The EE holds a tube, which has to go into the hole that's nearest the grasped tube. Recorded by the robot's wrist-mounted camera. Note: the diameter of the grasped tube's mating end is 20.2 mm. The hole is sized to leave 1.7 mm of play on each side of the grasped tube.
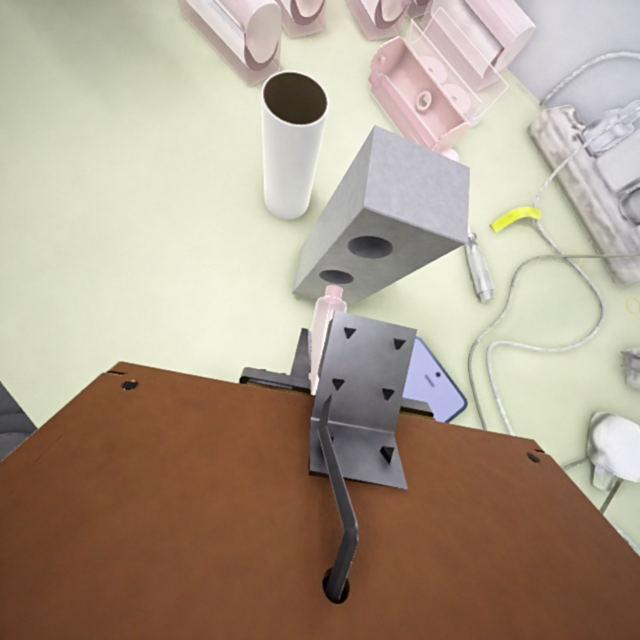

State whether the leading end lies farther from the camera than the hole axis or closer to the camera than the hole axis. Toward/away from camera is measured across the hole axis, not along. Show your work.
Leading end at (334, 288), hole at (336, 277)
Gap along the axis ≈ 8.9 mm
Pushed straight in, it lands at (336, 275)
Its miss has a component of 1.6 px closer to the camera
Scale that way ≈ 0.58 px/mm
Offset = 1.6 / 0.58 = 2.8 mm
Answer: closer
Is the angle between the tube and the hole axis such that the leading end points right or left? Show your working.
Leading end at (334, 288)
50 mm back along its center line: (320, 363)
If it were straight, that would be at (323, 364)
The difference has a component of 2.7 px left
At about 1.62 px/mm, that's 2.7 / 1.62 = 1.7 mm
Its rear end leans asin(1.7 / 50) = 2° that way, so its leading end points right
Answer: right
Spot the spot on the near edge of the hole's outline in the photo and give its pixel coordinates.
(337, 270)
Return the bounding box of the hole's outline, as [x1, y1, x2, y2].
[319, 269, 353, 284]
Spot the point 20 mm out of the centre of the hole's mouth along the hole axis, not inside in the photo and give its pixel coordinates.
(332, 305)
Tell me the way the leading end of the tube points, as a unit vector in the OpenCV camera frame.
[0.19, -0.96, 0.21]
